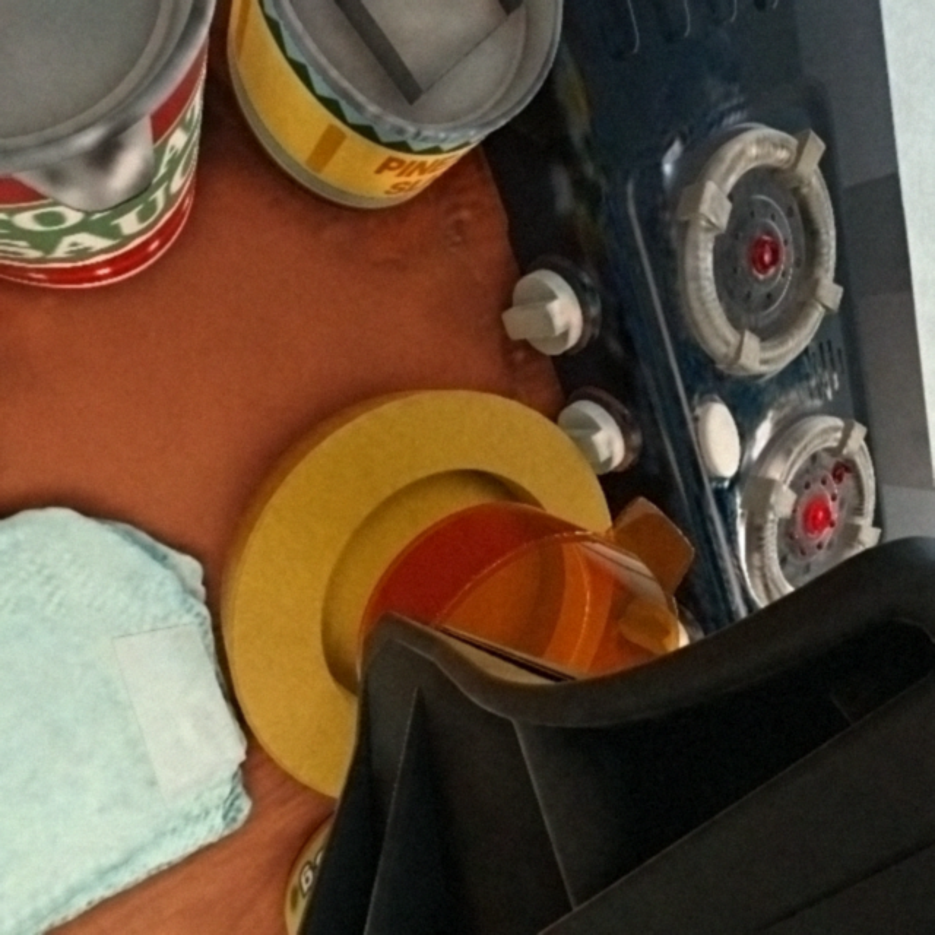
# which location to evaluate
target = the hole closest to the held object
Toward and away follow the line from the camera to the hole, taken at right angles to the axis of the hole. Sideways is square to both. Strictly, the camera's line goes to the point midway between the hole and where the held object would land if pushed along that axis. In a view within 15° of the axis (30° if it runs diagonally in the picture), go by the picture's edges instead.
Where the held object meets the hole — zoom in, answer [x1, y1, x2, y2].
[200, 350, 700, 850]
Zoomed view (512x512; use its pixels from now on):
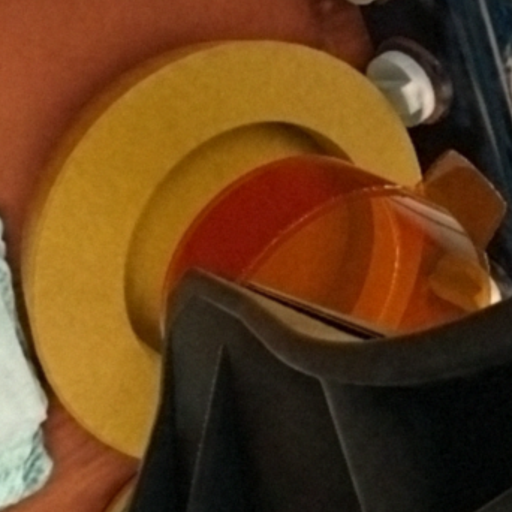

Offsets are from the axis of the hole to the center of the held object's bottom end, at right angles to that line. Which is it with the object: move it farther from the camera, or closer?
Move it closer to the camera, 7.8 mm.

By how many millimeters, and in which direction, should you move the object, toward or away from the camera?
7.8 mm toward the camera

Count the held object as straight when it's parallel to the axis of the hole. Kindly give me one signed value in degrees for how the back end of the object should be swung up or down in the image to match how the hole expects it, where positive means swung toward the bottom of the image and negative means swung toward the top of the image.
-4.5°

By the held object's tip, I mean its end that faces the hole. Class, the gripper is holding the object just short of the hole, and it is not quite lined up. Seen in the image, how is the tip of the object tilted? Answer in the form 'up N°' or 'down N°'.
up 4.5°
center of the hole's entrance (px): (263, 258)
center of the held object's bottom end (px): (291, 284)
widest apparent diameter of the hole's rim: 286 px
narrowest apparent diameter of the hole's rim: 233 px
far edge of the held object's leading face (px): (366, 341)
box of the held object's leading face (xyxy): [159, 154, 399, 406]
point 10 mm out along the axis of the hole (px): (278, 270)
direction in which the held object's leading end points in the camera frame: [-0.45, -0.21, 0.87]
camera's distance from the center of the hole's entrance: 18.0 cm
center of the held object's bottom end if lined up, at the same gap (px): (277, 269)
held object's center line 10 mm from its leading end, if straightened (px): (309, 297)
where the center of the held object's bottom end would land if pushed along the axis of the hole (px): (277, 273)
